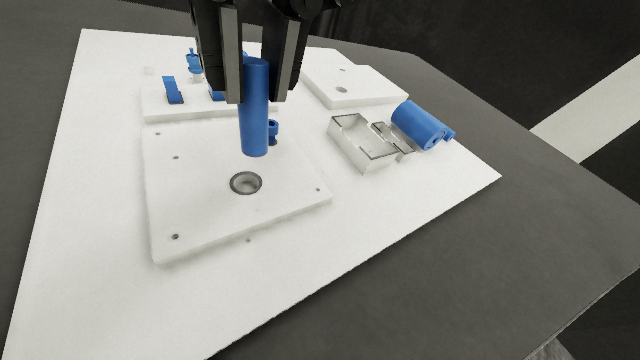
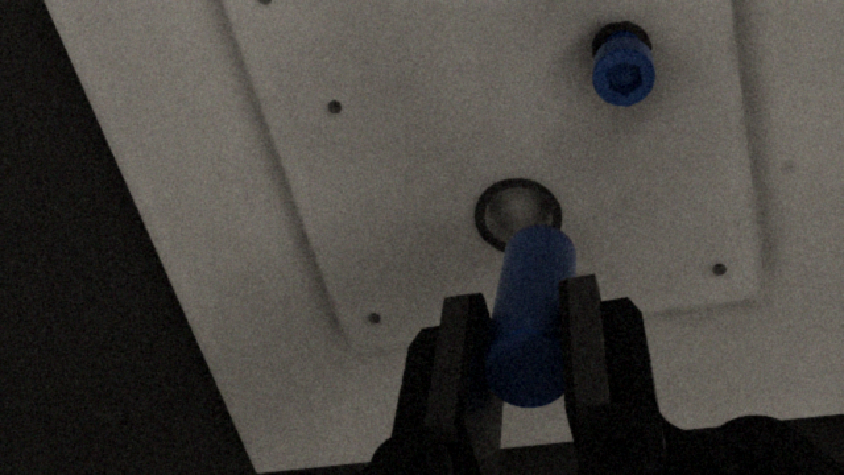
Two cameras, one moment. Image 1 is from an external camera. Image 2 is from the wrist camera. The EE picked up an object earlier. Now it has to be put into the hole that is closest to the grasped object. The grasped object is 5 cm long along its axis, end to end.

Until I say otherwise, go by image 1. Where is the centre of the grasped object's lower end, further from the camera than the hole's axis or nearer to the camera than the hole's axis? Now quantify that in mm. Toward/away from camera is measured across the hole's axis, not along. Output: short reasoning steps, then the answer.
Image 1: leading end at [254, 150], hole at [246, 182]
Image 2: leading end at [540, 256], hole at [518, 217]
Let g be the gap along the axis, d the offset away from image 1's camera, and s the offset to the right in image 1
s ≈ 6.3 mm
In image 1 it looks 19.8 mm out along the axis: 0.64 g + 0.77 d - 0.03 s = 19.8
In image 2 it looks 8.0 mm out along the axis: 0.49 g - 0.87 d - 0.04 s = 8.0
Solving: g = 25.4 mm, d = 4.8 mm
Answer: 4.8 mm further
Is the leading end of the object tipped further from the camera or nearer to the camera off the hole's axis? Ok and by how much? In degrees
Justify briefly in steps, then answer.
If it were straight, the object would be seen about 48° from end-on
It's seen about 56° from end-on
Its tail end leans 56 - 48 = 8° further from the camera, so its leading end points nearer to the camera
Answer: 8° nearer
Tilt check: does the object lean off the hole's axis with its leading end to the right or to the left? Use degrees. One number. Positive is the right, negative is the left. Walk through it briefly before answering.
Leading end at [254, 150]
50 mm back along its center line: [252, 61]
If it were straight, that would be at [253, 66]
The difference has a component of 0.0 px to the right
At about 2.33 px/mm, that's 0.0 / 2.33 = 0.0 mm
Its tail end leans asin(0.0 / 50) = 0° that way
Answer: 0
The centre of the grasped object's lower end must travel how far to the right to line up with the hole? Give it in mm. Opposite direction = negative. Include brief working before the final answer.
Leading end at [254, 150], hole at [246, 182]
Gap along the axis ≈ 25.5 mm
Pushed straight in, it lands at [255, 177]
Its miss has a component of 9.3 px to the right
Scale that way ≈ 1.49 px/mm
Offset = 9.3 / 1.49 = 6.2 mm
Answer: -6.2
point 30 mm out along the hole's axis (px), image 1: [243, 150]
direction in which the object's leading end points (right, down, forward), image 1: [-0.19, 0.74, 0.64]
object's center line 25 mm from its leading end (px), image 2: [535, 306]
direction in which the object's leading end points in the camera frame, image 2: [0.14, -0.38, 0.91]
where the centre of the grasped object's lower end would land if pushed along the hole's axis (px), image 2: [545, 202]
